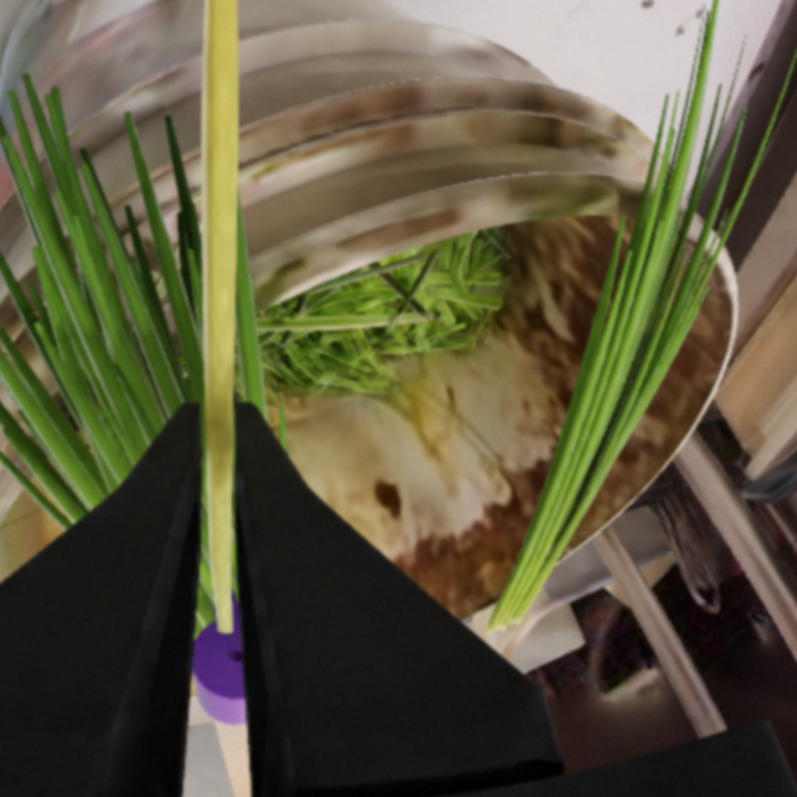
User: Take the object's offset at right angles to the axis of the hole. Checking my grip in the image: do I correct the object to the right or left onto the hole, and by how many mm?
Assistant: Right, 3 mm

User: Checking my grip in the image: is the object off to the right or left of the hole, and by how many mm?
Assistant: Left, 3 mm

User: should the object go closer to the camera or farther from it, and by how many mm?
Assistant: closer to the camera, 5 mm
